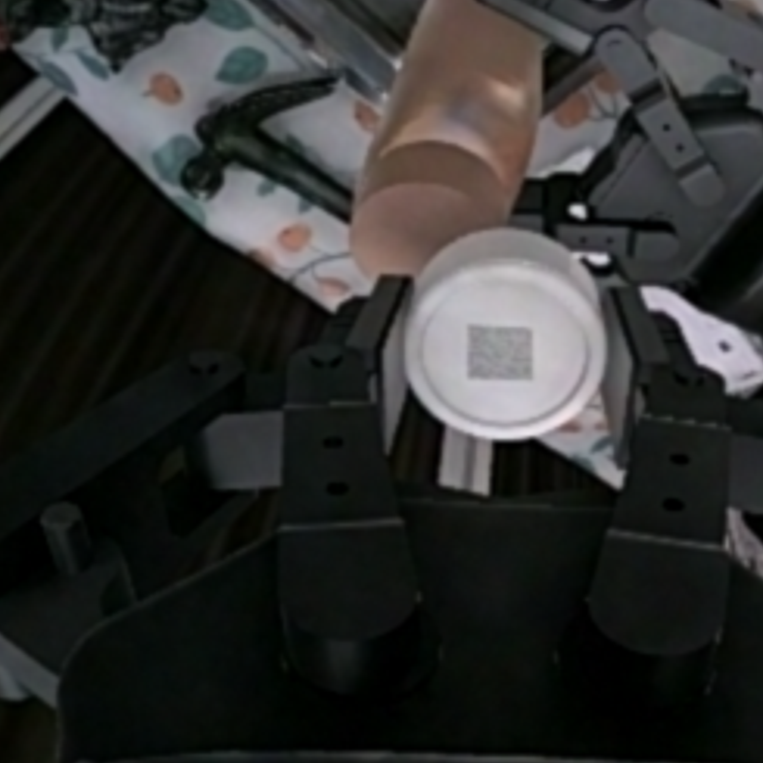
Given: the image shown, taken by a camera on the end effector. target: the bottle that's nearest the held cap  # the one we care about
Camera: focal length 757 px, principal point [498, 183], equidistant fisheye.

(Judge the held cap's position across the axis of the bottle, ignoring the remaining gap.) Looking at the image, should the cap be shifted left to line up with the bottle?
Yes

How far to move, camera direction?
2 mm toward the camera.

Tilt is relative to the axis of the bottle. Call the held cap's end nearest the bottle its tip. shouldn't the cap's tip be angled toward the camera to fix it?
yes
